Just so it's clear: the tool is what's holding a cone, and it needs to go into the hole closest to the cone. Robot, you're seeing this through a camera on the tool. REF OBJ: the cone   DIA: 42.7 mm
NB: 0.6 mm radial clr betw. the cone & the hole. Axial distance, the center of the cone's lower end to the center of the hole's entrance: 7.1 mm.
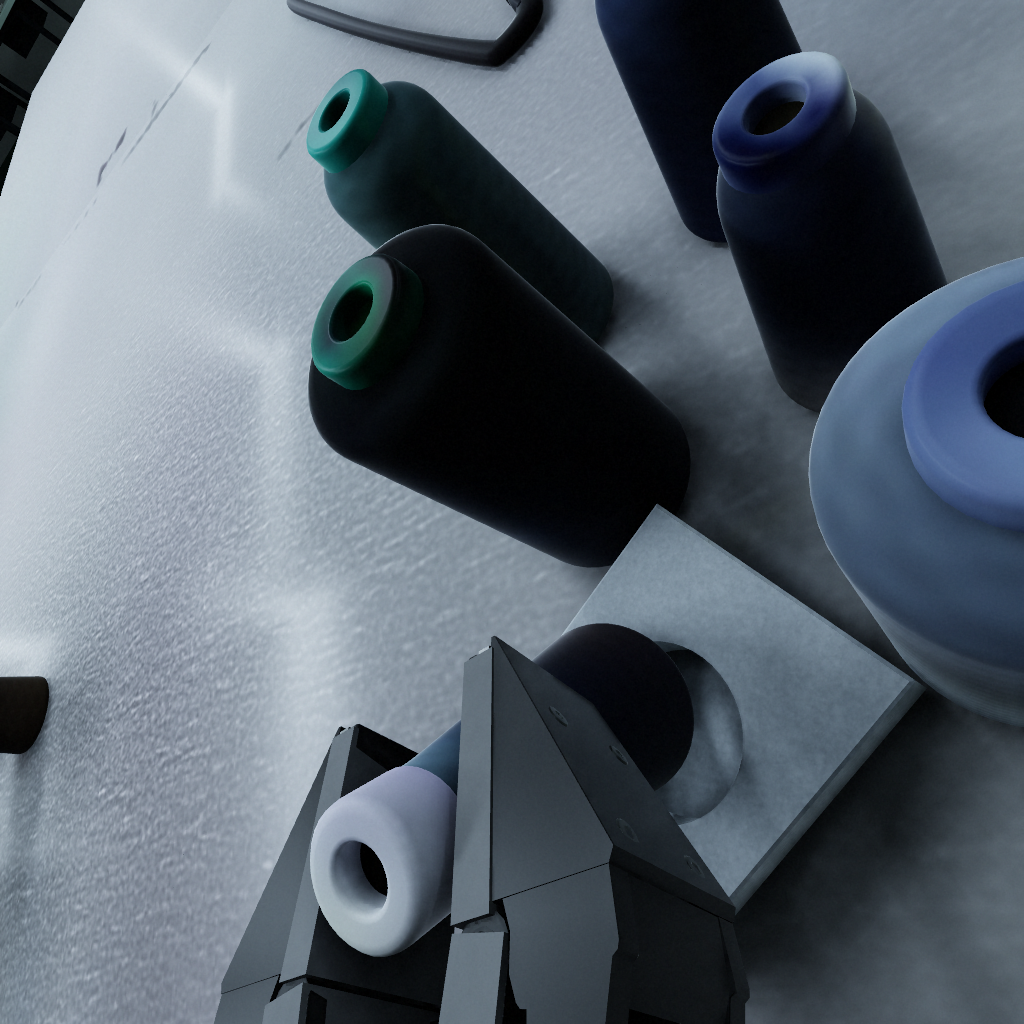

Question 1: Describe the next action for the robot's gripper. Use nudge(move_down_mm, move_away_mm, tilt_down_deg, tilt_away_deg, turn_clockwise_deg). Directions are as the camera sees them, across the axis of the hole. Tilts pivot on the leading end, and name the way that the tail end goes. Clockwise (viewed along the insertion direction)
nudge(4.8, -8.6, -16, 7, 0)
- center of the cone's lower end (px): [611, 706]
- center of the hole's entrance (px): [654, 729]
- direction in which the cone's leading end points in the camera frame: [0.50, 0.03, 0.87]
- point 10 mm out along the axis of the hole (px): [637, 728]
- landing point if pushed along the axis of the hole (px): [624, 707]
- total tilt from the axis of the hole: 16.9°
